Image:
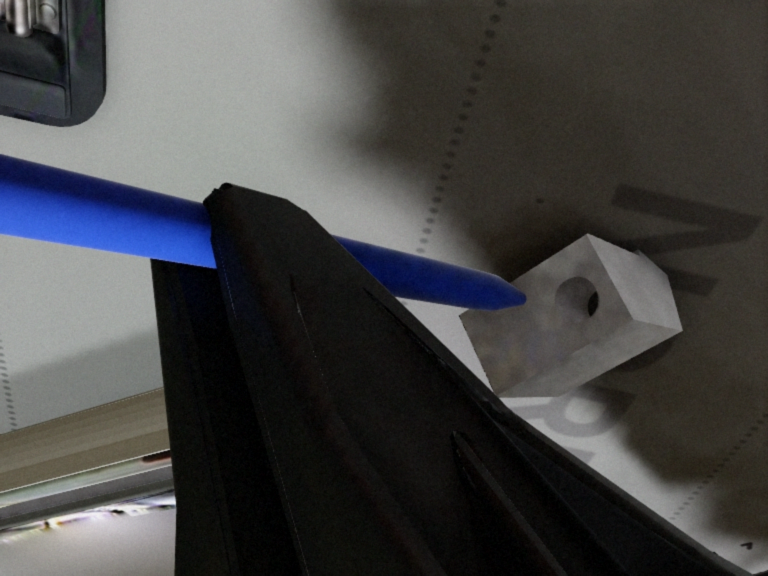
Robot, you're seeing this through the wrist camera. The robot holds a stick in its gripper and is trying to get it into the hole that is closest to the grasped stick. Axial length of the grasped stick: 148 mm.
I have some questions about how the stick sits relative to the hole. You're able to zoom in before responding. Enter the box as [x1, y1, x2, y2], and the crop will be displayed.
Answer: [440, 200, 640, 400]
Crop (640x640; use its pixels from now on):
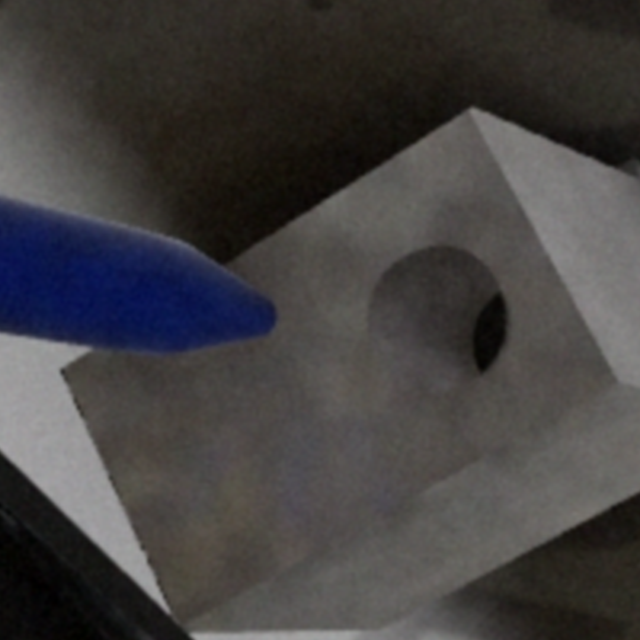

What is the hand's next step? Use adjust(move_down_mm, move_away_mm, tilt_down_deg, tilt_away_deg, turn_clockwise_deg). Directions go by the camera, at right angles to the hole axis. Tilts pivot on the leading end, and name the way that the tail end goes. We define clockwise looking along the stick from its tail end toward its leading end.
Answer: adjust(-2.1, -7.5, 0, 0, 0)

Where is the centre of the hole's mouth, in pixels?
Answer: (435, 318)

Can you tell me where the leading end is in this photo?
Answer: (267, 318)

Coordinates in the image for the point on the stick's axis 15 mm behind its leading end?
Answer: (137, 292)

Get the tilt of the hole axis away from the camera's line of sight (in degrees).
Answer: 23

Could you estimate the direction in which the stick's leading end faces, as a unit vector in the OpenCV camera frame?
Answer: [0.59, 0.10, 0.80]

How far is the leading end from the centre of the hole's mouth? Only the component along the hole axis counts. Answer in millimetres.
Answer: 5.1 mm

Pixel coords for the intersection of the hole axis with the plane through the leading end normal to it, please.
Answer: (399, 309)

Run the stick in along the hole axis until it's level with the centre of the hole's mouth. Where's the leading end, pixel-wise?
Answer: (306, 326)

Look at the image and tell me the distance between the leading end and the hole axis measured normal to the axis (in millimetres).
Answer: 7.8

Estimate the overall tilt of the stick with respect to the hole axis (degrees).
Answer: 0
